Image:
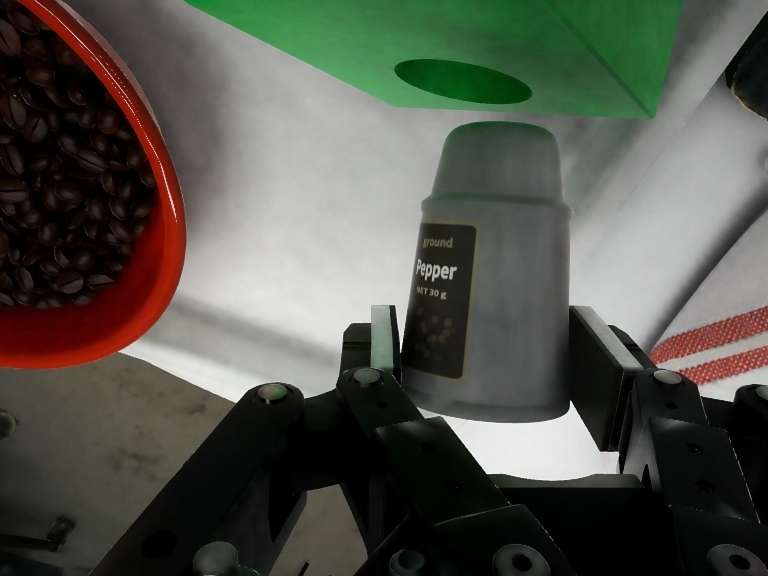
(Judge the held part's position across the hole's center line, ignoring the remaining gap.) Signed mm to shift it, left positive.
12.4 mm

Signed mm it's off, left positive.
-12.4 mm

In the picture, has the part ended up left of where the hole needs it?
No

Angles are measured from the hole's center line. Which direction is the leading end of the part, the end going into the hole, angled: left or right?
left

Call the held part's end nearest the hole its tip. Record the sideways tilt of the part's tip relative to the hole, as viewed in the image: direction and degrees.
Left, 7.7°

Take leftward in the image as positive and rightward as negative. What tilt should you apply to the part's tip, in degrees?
-7.7°
